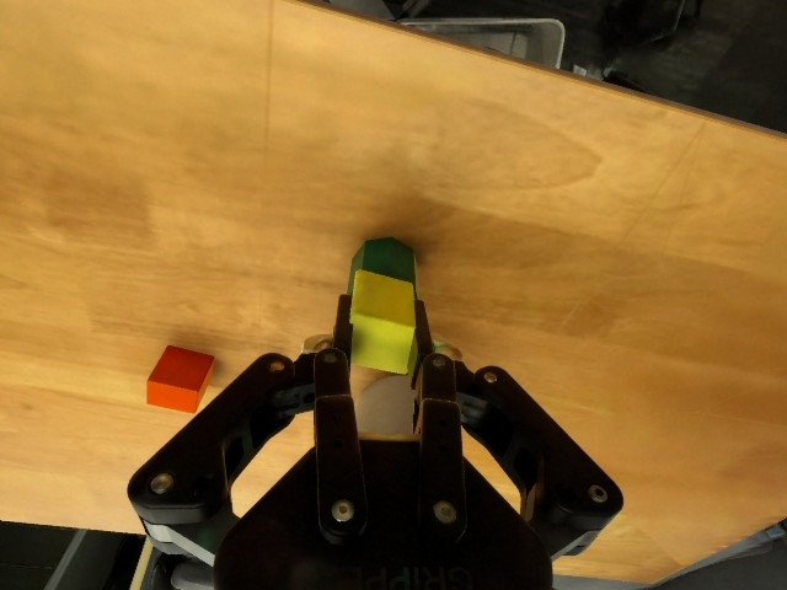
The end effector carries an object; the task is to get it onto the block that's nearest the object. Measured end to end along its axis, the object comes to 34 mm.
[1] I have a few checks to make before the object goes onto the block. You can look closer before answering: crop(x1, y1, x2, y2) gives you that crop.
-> crop(260, 190, 460, 390)
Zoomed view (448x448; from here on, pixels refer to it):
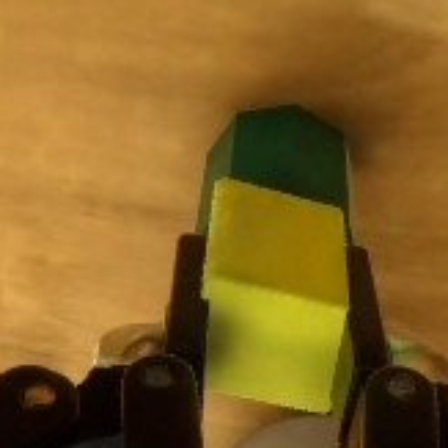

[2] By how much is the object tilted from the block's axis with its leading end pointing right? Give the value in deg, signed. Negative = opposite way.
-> -1

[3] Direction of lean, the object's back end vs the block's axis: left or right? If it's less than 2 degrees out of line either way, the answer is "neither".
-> neither

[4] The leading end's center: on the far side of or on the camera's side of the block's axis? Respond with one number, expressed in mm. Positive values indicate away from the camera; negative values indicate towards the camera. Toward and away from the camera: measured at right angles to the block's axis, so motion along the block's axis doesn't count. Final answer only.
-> -11.7

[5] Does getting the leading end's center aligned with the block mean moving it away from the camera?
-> yes

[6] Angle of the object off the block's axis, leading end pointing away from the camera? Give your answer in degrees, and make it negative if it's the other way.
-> 4

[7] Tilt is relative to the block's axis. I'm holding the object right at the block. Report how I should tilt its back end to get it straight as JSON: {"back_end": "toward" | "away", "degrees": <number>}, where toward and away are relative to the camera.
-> {"back_end": "away", "degrees": 4}
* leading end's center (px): [274, 244]
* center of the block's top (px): [276, 258]
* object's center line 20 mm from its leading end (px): [273, 302]
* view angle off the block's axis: 41 degrees
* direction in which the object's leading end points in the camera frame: [-0.01, -0.59, 0.81]
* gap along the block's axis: 8.8 mm
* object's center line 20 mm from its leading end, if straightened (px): [271, 307]
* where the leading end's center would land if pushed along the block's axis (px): [275, 219]
